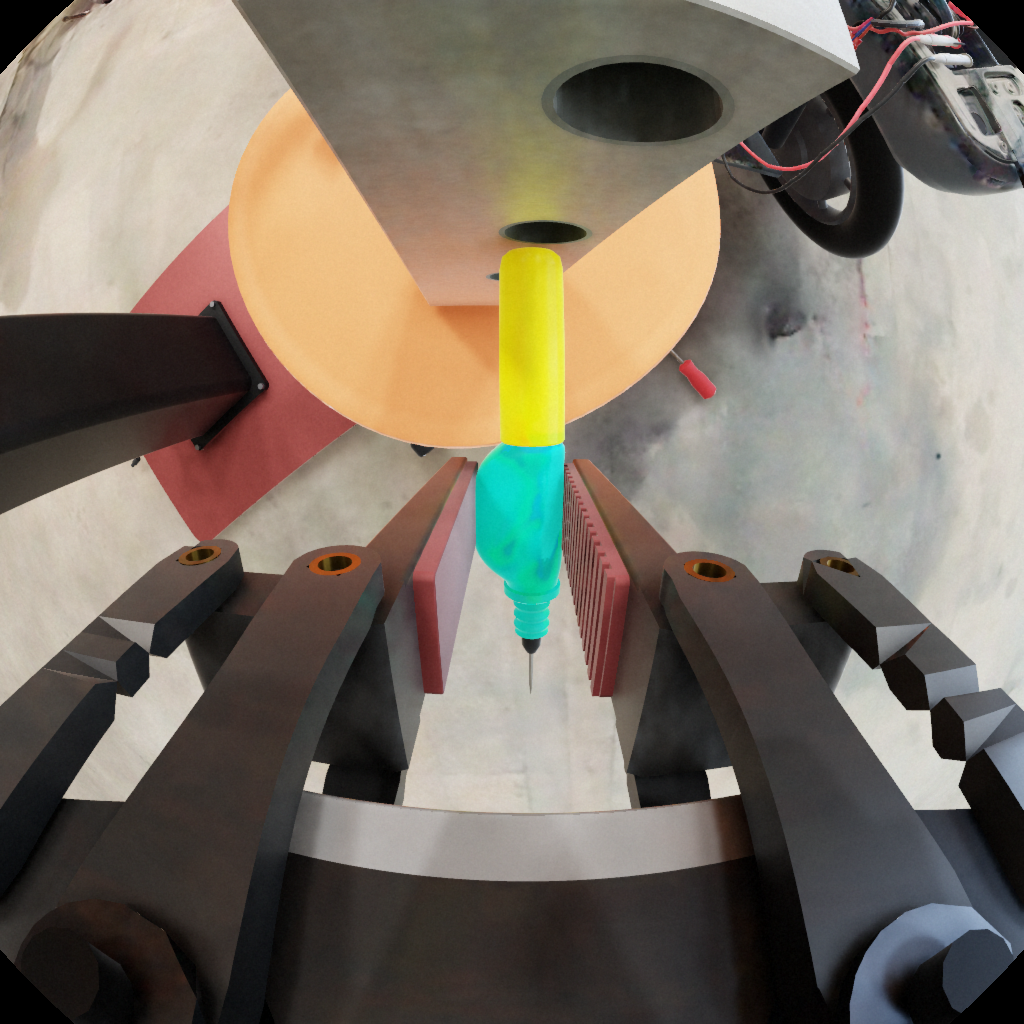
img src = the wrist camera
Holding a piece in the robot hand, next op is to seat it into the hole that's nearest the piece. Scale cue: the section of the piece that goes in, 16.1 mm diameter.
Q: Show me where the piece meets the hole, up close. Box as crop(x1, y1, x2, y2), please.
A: crop(360, 200, 690, 530)
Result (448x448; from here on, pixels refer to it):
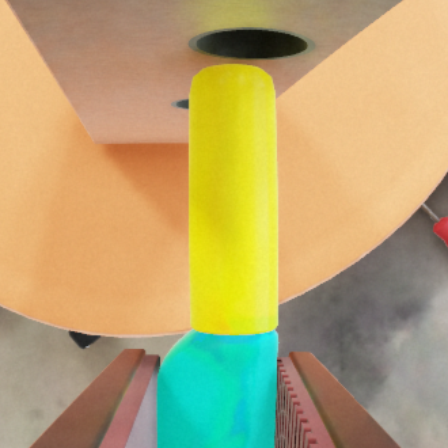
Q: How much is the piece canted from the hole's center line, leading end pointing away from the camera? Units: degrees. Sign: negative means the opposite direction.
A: -1
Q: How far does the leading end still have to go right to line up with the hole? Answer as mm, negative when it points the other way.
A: 3.5
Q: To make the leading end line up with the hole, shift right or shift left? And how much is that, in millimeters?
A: 3.5 mm right
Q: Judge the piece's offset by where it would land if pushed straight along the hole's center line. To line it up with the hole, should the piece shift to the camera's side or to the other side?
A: the camera's side
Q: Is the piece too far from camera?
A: Yes
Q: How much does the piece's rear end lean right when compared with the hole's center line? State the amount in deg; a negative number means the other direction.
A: 1
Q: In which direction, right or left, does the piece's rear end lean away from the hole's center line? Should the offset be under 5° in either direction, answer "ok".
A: ok
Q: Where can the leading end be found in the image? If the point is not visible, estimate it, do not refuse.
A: [232, 67]
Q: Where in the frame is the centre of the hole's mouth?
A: [251, 45]
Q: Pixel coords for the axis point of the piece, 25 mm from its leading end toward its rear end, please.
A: [233, 198]
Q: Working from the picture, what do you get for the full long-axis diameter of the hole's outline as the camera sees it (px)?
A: 112
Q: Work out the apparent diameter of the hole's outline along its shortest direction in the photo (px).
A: 29
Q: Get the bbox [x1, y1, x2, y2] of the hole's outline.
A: [195, 29, 307, 58]
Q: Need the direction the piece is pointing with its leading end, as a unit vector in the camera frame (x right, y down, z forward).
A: [-0.01, -0.94, -0.33]
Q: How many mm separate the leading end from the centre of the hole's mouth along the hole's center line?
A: 2.5 mm
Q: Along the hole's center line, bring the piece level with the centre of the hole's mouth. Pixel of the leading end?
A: [232, 54]
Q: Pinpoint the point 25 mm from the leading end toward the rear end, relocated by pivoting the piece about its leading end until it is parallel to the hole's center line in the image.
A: [230, 198]
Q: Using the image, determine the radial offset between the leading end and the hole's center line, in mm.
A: 7.9
